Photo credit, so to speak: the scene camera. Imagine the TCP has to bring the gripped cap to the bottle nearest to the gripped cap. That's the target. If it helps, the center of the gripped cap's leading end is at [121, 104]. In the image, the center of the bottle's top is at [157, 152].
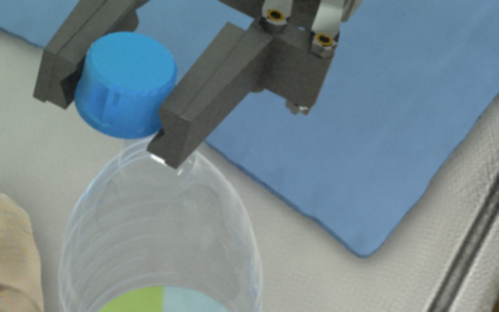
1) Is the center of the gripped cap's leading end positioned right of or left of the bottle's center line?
Left
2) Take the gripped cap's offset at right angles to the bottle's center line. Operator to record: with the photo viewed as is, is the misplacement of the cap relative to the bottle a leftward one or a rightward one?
Leftward
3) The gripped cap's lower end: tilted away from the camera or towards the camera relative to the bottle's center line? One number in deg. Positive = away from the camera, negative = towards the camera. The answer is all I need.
-15
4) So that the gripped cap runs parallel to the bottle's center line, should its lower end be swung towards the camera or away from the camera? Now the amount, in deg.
Away, 15°
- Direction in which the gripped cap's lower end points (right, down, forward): [-0.23, 0.69, 0.69]
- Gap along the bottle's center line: 0.85 cm
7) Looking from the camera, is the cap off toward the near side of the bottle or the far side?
Far side
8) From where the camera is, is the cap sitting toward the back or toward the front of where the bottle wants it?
back
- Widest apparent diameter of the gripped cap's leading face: 96 px
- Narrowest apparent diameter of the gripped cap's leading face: 65 px
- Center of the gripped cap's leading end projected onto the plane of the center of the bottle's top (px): [122, 117]
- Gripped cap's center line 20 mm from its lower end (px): [132, 62]
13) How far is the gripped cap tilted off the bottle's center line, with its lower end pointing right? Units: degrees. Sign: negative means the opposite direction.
-12
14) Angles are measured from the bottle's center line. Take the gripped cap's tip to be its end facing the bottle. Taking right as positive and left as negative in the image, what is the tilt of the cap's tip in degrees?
-12°
